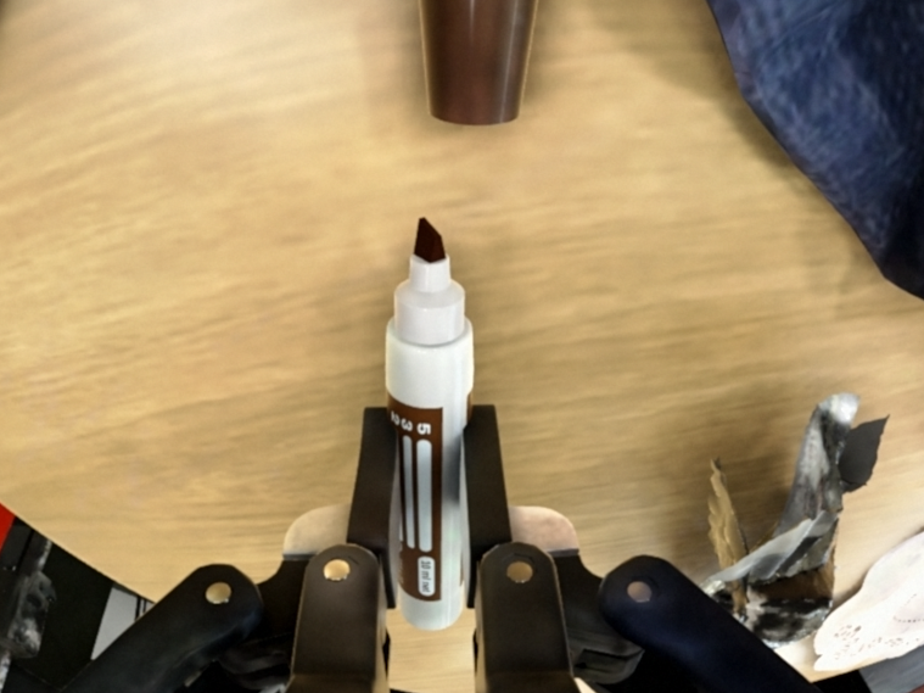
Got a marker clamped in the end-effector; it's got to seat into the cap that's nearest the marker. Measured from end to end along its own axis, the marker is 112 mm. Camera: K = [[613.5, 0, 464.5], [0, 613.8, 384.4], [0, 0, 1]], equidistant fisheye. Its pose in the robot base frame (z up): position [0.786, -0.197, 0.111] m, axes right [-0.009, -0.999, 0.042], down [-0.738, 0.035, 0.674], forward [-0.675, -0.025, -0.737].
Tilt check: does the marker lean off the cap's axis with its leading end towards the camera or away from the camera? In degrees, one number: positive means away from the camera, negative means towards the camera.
+5.6
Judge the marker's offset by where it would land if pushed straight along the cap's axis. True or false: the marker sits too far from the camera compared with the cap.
False
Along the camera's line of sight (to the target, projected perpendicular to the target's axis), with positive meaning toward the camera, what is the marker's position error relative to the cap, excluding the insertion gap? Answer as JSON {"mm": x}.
{"mm": 9}
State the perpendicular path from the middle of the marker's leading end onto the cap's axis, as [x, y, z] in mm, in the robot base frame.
[-0.2, -7.6, -8.7]
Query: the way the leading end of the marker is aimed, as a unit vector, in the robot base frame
[0.99, -0.05, -0.09]
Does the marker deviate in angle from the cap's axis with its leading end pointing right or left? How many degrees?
right, 0.5°
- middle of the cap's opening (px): (474, 112)
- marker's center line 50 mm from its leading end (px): (427, 443)
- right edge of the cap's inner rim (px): (516, 113)
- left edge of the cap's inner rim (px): (432, 111)
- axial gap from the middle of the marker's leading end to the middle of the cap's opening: 17 mm
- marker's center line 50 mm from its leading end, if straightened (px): (430, 427)
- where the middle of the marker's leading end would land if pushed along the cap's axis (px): (428, 127)
